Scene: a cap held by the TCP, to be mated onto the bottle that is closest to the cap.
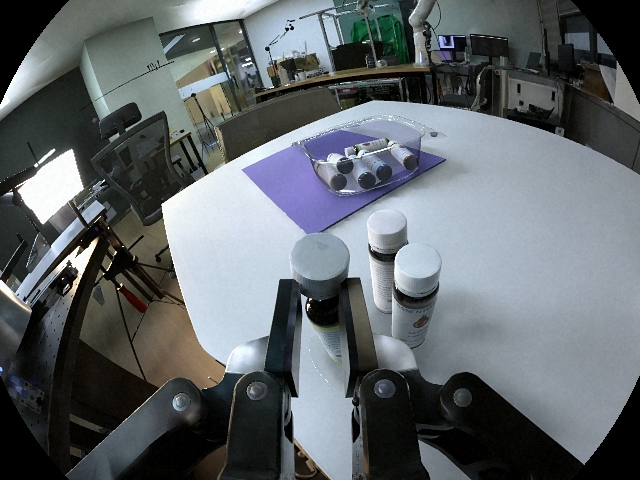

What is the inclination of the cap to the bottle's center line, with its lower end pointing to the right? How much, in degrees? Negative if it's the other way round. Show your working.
Lower end at (319, 275)
10 mm back along its center line: (319, 260)
If it were straight, that would be at (313, 258)
The difference has a component of 5.0 px to the right
At about 2.8 px/mm, that's 5.0 / 2.8 = 1.8 mm
Its top leans asin(1.8 / 10) = 10° that way, so its lower end points to the left
=> -10
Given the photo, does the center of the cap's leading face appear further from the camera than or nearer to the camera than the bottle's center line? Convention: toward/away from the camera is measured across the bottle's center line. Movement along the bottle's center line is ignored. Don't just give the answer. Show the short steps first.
Lower end at (319, 275), bottle at (324, 293)
Gap along the axis ≈ 16.5 mm
Pushed straight on, it lands at (328, 298)
Its miss has a component of 6.4 px nearer to the camera
Scale that way ≈ 1.79 px/mm
Offset = 6.4 / 1.79 = 3.6 mm
=> nearer
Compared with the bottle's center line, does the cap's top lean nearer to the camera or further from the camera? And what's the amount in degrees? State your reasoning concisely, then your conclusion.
Lower end at (319, 275)
10 mm back along its center line: (319, 260)
If it were straight, that would be at (313, 258)
The difference has a component of 3.9 px nearer to the camera
At about 1.95 px/mm, that's 3.9 / 1.95 = 2.0 mm
Its top leans asin(2.0 / 10) = 12° that way, so its lower end points further from the camera
=> 12 degrees nearer
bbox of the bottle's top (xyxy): [307, 279, 341, 308]
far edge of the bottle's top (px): (319, 280)
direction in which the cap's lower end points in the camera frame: [0.00, 0.65, 0.76]
